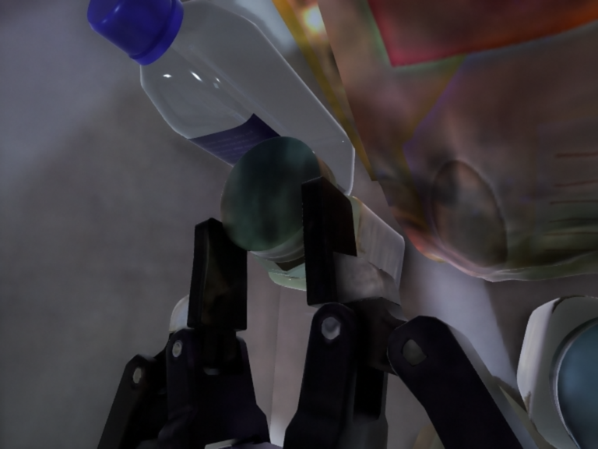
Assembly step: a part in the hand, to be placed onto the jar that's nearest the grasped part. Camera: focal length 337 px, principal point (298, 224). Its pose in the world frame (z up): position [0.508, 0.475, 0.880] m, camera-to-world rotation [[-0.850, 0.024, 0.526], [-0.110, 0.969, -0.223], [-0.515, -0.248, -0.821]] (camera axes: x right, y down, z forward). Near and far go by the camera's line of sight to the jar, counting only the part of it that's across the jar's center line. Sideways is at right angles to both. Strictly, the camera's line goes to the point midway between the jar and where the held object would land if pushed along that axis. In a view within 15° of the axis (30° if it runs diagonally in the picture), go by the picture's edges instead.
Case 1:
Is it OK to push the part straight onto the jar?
Not yet. Tilt the part's rear end 3 deg toward the bottom of the picture, pivoting on its leading end. Shift the part 8.7 mm toward the bottom of the picture and 3.8 mm away from the viewer. Then slide it straight on.
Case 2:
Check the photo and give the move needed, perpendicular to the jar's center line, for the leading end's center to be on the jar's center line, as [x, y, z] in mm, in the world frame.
[6.9, 6.5, 0.0]
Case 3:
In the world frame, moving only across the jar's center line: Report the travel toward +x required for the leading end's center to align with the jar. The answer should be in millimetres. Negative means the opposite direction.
6.9
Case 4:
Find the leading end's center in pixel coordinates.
(287, 206)
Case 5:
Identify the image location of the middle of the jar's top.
(285, 228)
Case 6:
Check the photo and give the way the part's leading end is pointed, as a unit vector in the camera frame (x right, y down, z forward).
[0.49, 0.30, 0.82]
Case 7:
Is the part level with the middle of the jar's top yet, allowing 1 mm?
No
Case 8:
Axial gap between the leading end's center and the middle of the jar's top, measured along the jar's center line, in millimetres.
10.3 mm
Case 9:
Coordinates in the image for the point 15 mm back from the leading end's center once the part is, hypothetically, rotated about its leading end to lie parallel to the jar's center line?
(264, 194)
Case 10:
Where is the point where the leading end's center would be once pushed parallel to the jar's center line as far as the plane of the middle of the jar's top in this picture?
(300, 213)
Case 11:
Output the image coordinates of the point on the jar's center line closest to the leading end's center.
(271, 222)
